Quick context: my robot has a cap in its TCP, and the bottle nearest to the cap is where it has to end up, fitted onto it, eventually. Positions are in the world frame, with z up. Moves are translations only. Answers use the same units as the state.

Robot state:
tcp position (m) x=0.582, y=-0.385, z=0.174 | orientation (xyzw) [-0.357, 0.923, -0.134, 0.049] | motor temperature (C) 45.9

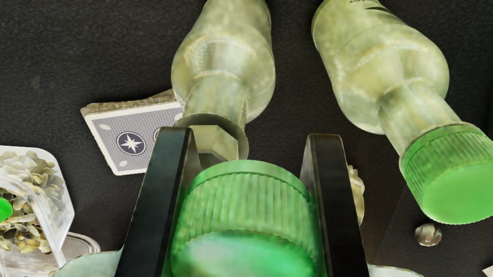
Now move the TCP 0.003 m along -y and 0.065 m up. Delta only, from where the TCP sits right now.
x=0.000, y=-0.003, z=0.065

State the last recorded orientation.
[-0.357, 0.923, -0.134, 0.049]

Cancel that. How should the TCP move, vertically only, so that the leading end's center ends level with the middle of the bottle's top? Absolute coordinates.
x=0.582, y=-0.385, z=0.152
